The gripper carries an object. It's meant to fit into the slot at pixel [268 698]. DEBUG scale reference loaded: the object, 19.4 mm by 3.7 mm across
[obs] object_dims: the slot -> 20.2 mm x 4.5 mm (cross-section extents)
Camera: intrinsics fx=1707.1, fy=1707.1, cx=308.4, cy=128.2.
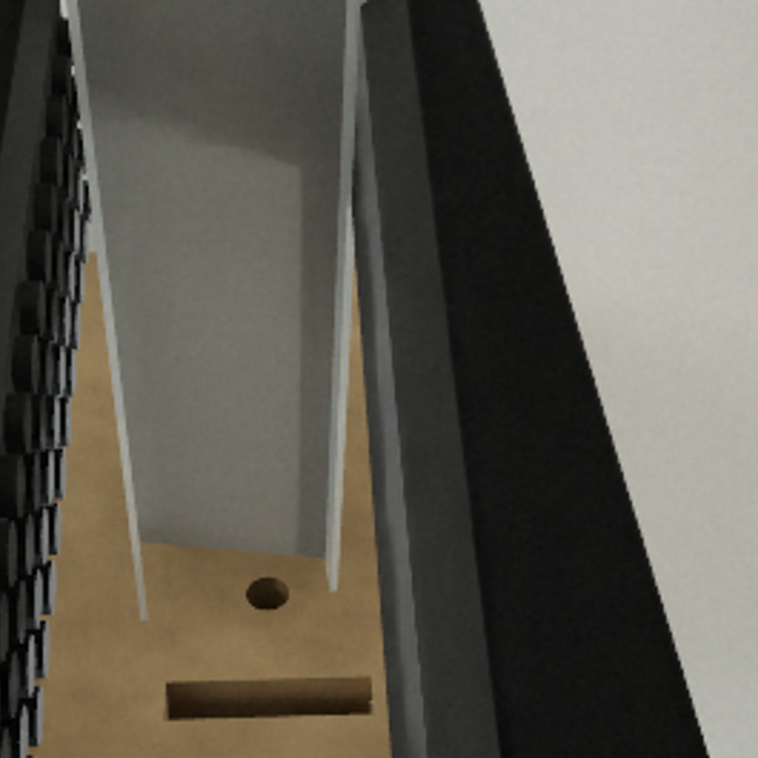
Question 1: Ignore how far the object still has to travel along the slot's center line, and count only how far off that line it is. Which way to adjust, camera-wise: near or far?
Near.

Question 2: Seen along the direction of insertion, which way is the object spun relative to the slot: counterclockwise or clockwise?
It's spun counterclockwise.

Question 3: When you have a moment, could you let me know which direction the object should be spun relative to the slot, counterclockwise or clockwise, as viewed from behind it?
Clockwise

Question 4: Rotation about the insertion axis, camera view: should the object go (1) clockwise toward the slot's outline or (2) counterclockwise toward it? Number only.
1

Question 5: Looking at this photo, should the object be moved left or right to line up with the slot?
It should be moved right.

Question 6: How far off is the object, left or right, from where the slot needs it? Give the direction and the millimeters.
2.7 mm left

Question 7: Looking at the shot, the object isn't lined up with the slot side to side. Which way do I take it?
Right

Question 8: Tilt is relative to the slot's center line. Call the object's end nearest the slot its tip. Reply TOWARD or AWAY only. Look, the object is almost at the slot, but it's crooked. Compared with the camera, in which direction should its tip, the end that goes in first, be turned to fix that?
TOWARD

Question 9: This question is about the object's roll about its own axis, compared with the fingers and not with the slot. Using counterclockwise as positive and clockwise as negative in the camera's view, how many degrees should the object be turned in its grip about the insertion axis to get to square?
-8°

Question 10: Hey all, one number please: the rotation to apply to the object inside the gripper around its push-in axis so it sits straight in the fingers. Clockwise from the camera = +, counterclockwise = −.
8°

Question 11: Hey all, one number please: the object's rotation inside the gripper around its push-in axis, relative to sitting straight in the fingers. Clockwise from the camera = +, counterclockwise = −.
-8°
